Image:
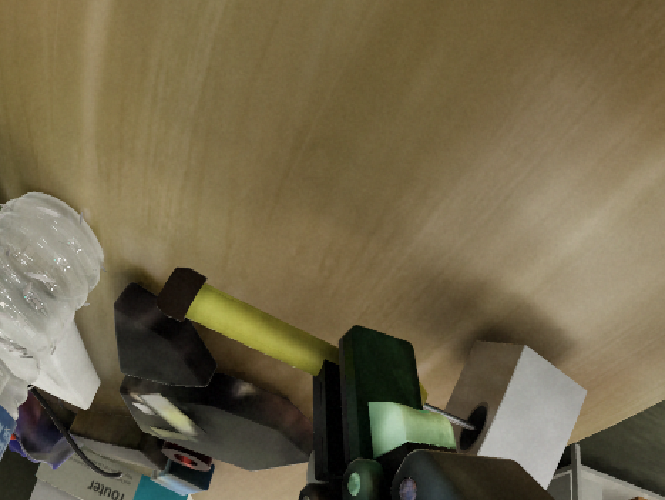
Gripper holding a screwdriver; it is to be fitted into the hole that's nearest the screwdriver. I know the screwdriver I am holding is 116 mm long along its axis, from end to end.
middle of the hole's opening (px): (472,427)
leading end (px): (476,429)
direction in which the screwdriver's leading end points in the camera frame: [0.82, 0.41, 0.41]
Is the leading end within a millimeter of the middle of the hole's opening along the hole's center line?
yes
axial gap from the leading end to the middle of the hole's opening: 0.1 mm
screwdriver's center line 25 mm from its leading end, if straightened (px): (426,403)
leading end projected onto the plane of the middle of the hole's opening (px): (477,429)
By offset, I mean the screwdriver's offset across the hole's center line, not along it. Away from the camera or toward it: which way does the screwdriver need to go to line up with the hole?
away
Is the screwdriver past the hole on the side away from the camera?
No
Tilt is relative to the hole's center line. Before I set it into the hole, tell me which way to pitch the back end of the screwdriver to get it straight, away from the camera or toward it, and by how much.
Away from the camera by 2.6°
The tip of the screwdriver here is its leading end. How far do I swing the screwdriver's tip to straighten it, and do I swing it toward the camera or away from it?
2.6°, toward the camera
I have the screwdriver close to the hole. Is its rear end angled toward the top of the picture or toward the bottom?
Bottom
